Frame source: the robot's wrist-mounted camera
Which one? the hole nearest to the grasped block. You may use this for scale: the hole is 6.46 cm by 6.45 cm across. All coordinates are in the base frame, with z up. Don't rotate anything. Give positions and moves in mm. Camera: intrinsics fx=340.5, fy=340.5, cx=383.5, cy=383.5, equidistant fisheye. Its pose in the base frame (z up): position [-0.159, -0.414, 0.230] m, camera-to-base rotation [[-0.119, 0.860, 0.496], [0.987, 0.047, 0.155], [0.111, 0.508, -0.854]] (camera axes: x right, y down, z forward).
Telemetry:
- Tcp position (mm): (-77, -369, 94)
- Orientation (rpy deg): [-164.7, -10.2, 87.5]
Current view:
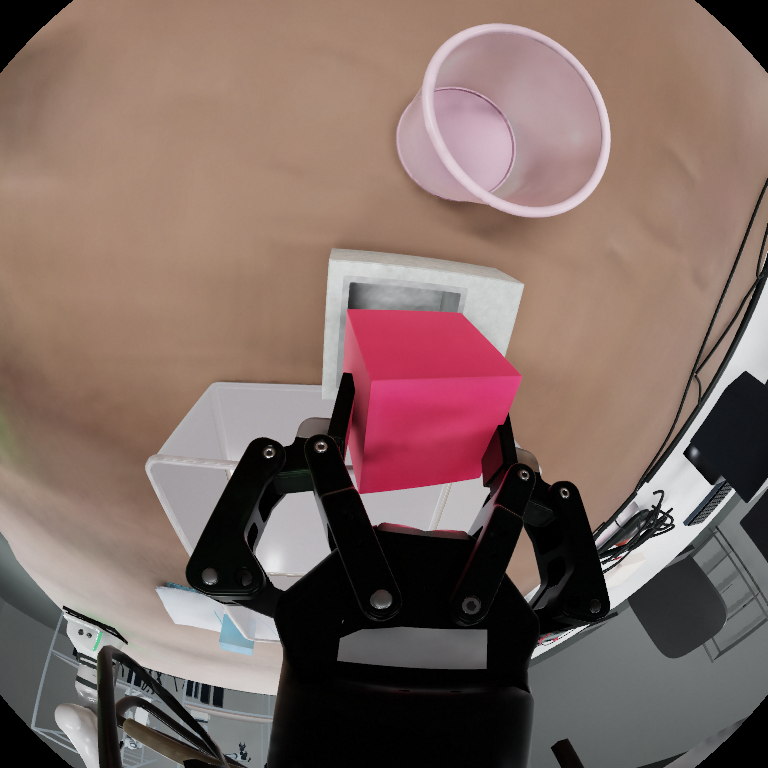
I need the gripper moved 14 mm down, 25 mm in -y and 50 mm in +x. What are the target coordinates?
(-27, -394, 80)
